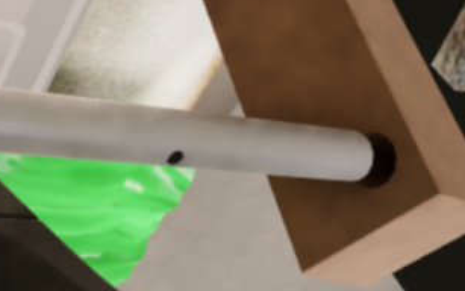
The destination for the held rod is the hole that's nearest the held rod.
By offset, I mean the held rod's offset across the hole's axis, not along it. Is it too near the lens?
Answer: Yes
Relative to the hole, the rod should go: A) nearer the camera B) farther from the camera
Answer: B
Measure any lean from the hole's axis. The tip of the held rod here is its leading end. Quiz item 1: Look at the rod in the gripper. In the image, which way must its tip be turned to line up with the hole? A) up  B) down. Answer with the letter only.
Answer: B
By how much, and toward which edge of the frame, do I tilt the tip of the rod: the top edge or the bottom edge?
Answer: 7° toward the bottom edge
